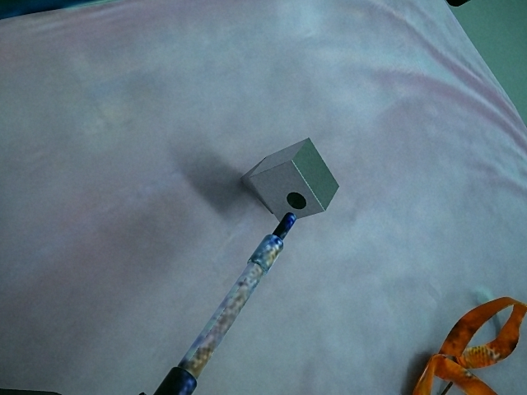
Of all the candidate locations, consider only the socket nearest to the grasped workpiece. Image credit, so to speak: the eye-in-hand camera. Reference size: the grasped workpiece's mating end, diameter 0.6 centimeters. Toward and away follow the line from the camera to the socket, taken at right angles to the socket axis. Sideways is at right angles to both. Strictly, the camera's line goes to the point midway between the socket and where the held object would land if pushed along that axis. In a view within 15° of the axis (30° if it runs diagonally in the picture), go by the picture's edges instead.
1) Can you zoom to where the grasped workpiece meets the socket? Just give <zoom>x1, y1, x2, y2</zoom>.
<zoom>240, 170, 340, 270</zoom>
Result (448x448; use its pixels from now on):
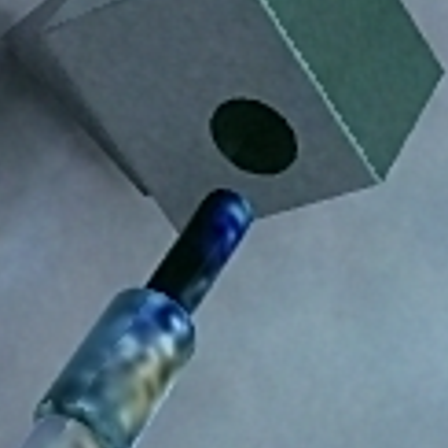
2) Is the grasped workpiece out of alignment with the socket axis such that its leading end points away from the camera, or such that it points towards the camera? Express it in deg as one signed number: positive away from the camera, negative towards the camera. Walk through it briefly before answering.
If it were straight, the grasped workpiece would be seen about 45° from end-on
It's seen about 47° from end-on
Its tail end leans 47 - 45 = 2° away from the camera, so its leading end points towards the camera
Final answer: -2
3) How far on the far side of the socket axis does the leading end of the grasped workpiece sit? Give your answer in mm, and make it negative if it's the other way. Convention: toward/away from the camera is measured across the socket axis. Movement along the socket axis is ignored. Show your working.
Leading end at (231, 206), socket at (253, 137)
Gap along the axis ≈ 14.6 mm
Pushed straight in, it lands at (280, 130)
Its miss has a component of 20.2 px towards the camera
Scale that way ≈ 6.28 px/mm
Offset = 20.2 / 6.28 = 3.2 mm
Final answer: -3.2
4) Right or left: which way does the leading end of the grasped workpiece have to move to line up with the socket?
Left
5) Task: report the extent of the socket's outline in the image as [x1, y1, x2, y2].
[210, 97, 297, 175]
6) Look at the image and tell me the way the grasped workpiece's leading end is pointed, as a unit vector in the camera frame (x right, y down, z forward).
[0.45, -0.58, 0.68]
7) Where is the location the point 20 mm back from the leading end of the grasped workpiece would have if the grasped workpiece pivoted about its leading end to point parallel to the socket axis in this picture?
(155, 322)
